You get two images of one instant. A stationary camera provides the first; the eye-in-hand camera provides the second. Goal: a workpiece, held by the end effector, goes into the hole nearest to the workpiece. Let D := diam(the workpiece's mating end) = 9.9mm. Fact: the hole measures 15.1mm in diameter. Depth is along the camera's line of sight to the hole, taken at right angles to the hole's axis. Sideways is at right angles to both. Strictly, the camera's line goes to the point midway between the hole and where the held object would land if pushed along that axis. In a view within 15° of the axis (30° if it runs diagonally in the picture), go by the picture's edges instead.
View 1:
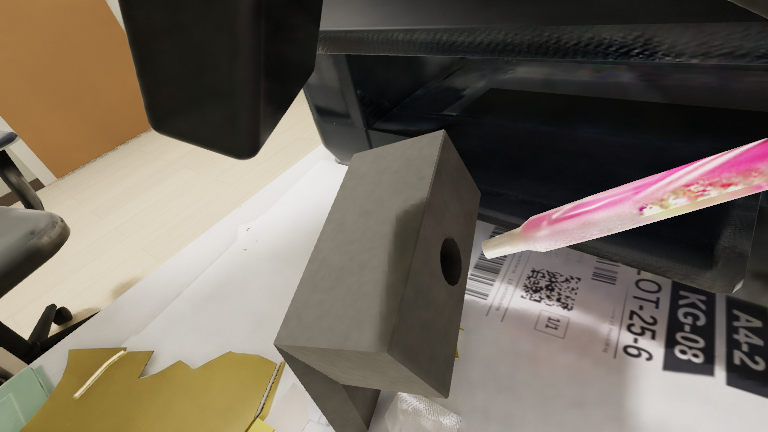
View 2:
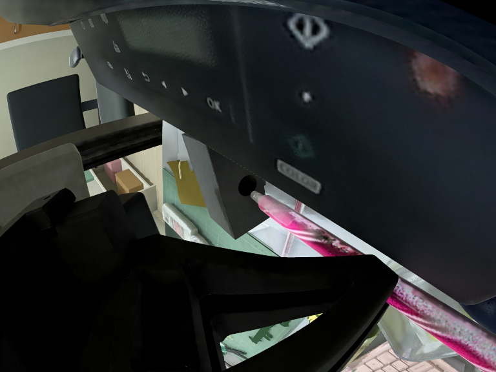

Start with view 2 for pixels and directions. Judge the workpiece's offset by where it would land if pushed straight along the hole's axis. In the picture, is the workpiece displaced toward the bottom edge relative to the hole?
Yes
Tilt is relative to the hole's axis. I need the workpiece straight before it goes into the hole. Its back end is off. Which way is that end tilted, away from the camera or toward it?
Toward the camera.
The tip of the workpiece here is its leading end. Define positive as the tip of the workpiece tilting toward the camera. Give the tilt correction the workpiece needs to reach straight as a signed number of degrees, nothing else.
12
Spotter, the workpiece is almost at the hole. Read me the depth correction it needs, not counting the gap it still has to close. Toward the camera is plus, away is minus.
-2.8 mm
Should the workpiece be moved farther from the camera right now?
Yes
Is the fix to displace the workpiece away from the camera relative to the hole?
Yes
